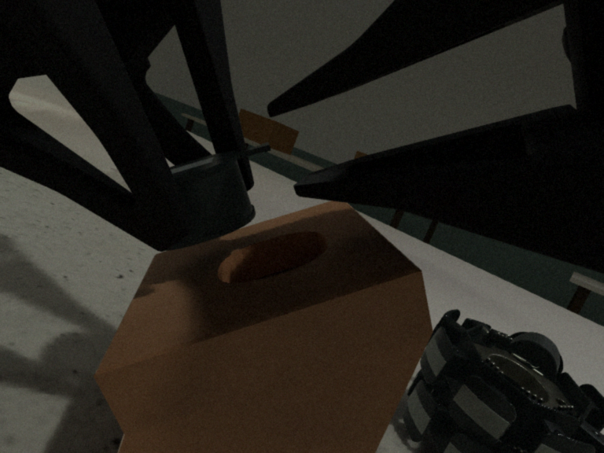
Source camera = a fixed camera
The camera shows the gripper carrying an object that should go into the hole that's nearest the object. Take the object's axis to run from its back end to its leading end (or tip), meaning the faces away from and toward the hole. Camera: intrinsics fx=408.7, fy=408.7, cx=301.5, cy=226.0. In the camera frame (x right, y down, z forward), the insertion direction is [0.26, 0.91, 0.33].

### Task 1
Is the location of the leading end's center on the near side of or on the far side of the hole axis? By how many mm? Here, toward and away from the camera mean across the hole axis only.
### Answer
far side, 17 mm
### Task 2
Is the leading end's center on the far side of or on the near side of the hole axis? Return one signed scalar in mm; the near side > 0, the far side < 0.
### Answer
-17
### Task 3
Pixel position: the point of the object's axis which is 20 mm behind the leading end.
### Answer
(184, 169)
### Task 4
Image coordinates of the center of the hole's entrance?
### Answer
(272, 254)
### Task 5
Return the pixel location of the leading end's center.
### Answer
(206, 227)
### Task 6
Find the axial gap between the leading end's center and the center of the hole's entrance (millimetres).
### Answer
10 mm
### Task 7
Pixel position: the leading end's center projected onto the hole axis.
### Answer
(262, 224)
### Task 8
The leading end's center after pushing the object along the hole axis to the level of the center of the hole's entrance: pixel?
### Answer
(216, 254)
